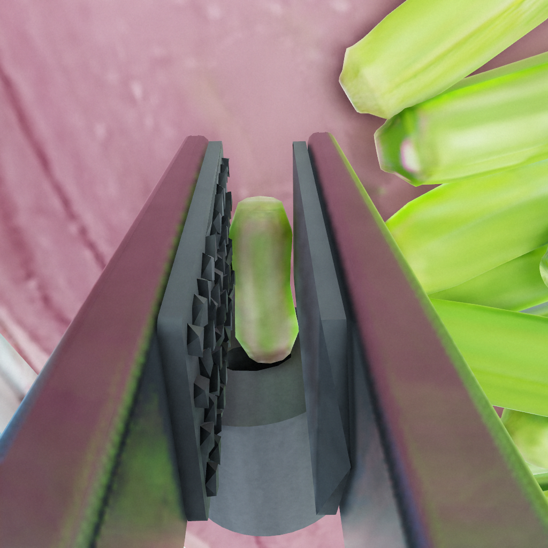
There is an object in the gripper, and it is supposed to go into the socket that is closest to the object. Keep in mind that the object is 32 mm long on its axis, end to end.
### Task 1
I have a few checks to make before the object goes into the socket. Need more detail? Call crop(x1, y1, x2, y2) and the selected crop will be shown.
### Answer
crop(110, 140, 400, 430)
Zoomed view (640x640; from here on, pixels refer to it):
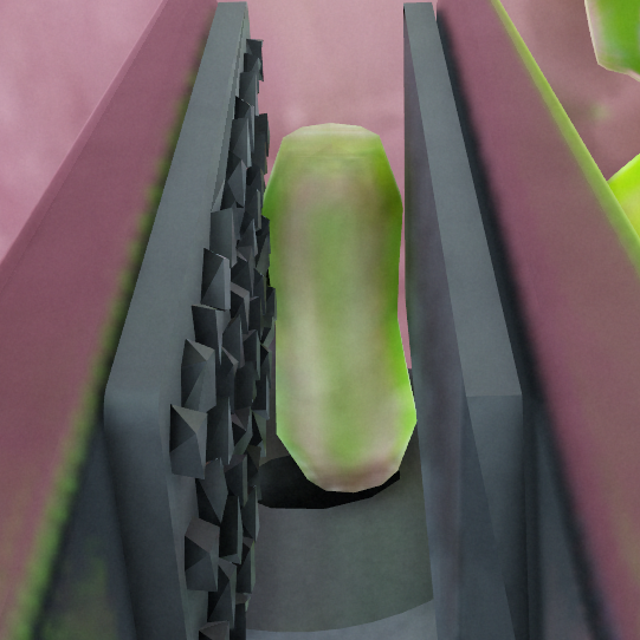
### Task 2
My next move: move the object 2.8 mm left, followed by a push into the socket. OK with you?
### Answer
Not yet. Swing the object's back end 5.2° away from the camera, pivoting on its leading end. Then make that move, and push it straight in.
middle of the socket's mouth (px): (320, 477)
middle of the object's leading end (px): (352, 467)
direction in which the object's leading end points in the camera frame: [0.08, 0.80, 0.59]
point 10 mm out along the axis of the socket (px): (306, 383)
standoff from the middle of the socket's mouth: 1.1 mm
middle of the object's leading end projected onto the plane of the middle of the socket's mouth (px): (353, 477)
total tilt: 5.2°
